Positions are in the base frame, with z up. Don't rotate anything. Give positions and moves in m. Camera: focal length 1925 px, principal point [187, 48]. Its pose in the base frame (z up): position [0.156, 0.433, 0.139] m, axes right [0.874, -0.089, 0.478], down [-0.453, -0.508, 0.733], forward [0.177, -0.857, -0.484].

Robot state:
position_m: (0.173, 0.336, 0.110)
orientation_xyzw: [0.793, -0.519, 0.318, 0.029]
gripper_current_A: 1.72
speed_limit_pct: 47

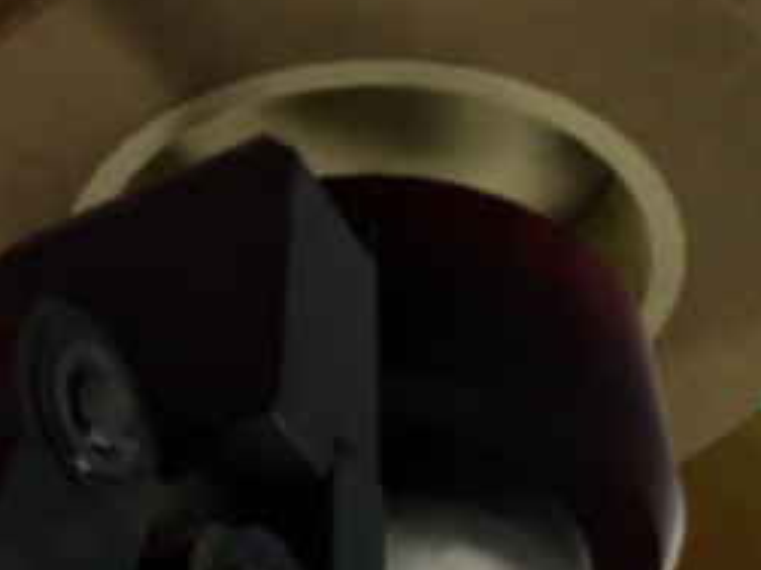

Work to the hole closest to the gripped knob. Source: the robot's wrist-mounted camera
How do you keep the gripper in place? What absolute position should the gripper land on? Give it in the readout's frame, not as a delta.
(0.173, 0.336, 0.110)
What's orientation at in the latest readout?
[0.793, -0.519, 0.318, 0.029]
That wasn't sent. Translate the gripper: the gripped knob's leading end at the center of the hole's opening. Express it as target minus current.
(0.003, -0.001, -0.005)
